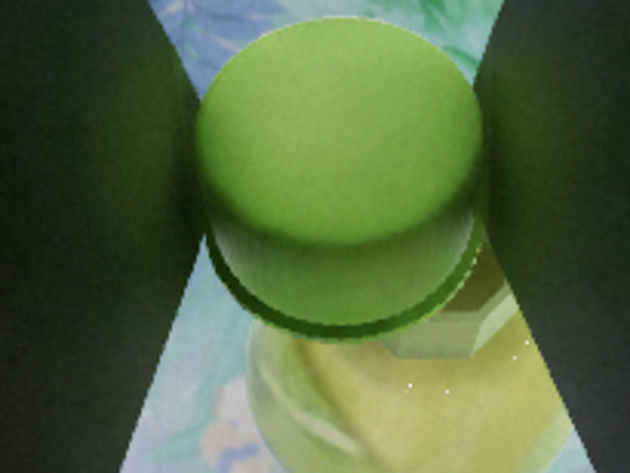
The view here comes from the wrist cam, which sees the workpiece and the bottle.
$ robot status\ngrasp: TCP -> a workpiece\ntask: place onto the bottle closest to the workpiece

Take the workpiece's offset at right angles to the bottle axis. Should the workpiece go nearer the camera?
No
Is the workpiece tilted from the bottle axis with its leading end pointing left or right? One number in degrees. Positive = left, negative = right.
-1
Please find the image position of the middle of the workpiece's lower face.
[343, 215]
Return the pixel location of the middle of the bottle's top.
[440, 238]
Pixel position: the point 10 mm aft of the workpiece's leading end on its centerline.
[341, 170]
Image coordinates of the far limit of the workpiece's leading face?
[357, 105]
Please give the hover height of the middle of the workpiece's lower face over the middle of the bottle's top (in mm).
16
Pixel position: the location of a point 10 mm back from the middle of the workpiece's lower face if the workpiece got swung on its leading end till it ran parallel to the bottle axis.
[342, 172]
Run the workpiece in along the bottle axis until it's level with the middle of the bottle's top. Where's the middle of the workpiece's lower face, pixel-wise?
[345, 272]
